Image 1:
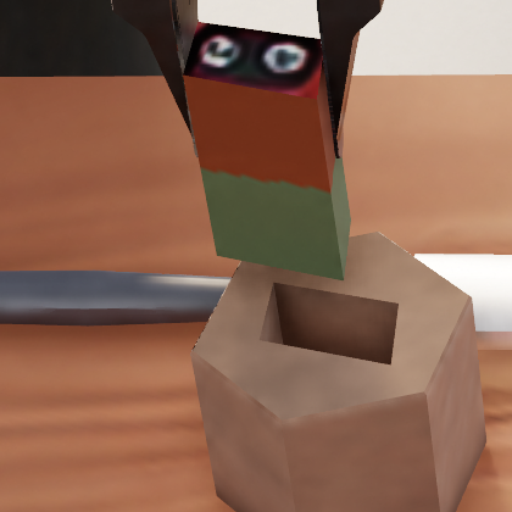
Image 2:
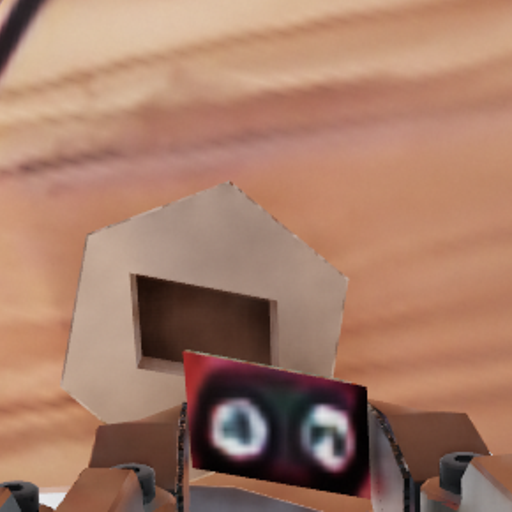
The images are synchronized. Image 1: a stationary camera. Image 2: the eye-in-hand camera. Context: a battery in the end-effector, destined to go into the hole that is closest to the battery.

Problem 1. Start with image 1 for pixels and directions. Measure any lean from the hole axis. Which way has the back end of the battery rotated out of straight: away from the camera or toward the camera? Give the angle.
Toward the camera, 4°

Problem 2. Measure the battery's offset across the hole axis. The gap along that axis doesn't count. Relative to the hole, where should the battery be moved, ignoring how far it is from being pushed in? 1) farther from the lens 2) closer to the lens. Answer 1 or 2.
2

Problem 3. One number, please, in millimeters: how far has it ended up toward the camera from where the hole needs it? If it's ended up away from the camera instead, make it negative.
-15.0 mm

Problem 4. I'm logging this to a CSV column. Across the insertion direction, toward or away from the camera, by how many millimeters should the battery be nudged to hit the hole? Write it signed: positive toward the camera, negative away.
15.0

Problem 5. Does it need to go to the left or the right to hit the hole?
right

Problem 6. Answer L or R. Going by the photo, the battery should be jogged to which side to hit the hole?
R

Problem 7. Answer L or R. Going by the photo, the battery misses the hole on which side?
L
